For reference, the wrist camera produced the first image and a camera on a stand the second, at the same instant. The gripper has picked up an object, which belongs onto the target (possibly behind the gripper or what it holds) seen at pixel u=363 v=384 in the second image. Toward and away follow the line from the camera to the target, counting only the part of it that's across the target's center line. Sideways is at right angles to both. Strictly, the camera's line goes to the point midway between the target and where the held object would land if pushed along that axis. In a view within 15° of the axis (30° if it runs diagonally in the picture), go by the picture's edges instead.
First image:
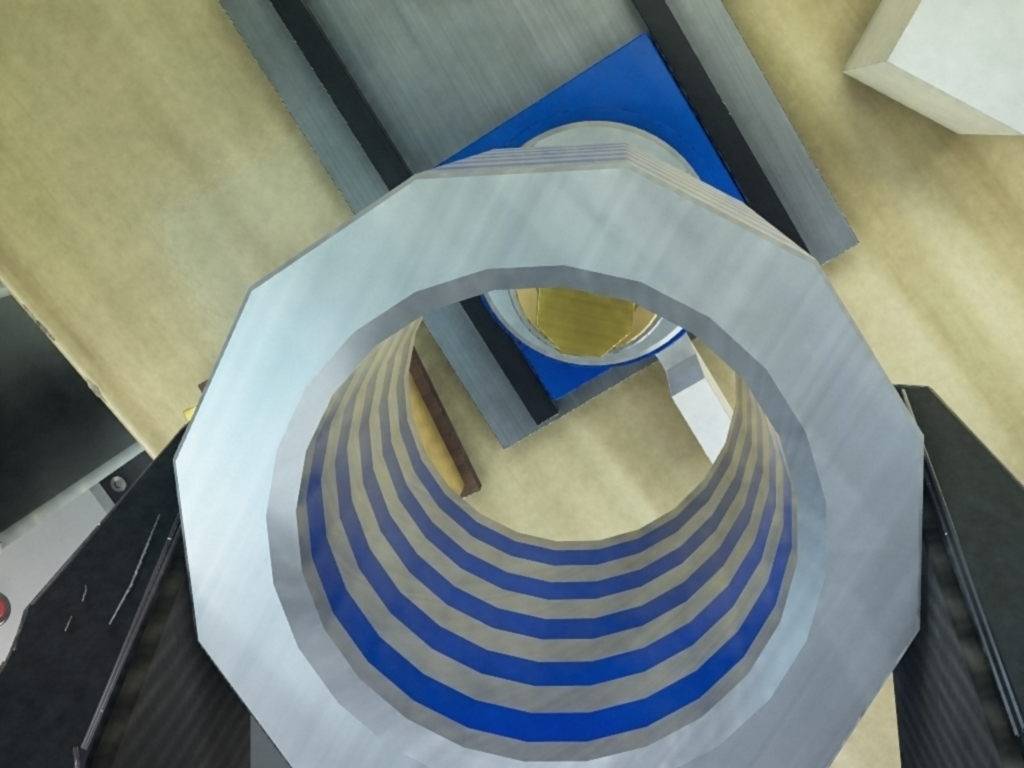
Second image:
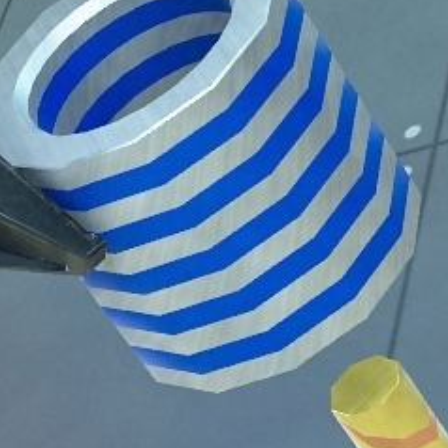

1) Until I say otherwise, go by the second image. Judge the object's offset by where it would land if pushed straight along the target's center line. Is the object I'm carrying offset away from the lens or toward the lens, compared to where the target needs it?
It's offset away from the lens.

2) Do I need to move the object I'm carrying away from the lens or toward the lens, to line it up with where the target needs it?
I need to move it toward the lens.

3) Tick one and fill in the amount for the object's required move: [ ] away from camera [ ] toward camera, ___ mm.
Toward camera, 3.8 mm

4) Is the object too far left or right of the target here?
left

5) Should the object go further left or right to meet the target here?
right
